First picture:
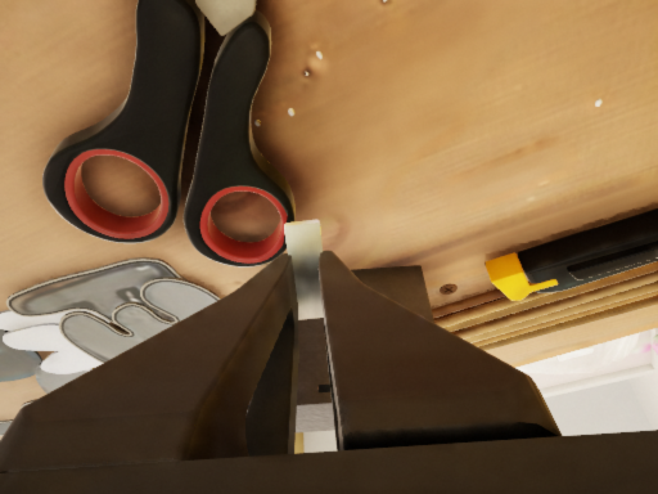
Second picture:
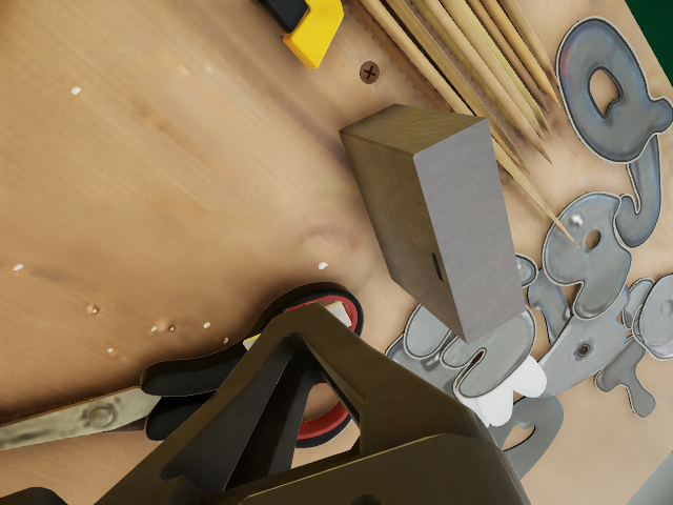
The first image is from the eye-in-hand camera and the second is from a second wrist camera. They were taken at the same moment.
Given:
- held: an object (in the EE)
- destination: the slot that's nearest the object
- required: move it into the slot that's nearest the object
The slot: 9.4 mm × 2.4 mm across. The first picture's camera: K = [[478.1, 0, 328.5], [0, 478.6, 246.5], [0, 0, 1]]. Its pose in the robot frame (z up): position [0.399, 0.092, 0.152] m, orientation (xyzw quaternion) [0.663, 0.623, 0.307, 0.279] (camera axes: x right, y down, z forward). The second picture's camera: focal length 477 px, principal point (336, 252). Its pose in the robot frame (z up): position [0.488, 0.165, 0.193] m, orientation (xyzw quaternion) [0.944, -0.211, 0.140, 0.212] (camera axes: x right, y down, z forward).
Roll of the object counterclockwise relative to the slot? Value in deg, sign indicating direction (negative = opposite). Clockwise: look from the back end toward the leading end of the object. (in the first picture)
-1
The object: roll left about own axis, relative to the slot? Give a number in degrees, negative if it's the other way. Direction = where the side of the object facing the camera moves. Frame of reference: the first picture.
1
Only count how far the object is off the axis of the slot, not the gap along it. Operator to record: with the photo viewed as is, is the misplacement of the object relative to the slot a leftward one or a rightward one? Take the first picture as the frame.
Leftward
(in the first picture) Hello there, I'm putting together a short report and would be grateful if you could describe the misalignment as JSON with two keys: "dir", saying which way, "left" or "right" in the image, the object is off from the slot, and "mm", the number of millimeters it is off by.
{"dir": "left", "mm": 4}
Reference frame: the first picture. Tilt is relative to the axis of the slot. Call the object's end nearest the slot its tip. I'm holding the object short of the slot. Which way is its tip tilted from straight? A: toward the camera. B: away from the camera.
A
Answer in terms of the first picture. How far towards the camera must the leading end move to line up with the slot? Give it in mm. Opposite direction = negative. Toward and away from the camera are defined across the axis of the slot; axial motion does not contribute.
8
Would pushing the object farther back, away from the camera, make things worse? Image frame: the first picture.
Yes
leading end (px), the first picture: (313, 317)
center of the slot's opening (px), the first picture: (334, 387)
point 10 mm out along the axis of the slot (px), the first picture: (333, 372)
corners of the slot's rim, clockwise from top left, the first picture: (317, 385), (349, 382), (350, 390), (318, 392)
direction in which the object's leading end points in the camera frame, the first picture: [0.08, 0.81, 0.58]
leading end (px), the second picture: (346, 312)
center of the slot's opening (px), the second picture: (437, 266)
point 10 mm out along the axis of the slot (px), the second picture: (406, 283)
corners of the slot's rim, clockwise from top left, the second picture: (430, 250), (435, 254), (443, 282), (438, 278)
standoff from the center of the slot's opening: 27 mm
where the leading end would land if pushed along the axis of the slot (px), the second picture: (426, 268)
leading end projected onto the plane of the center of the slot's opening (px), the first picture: (318, 364)
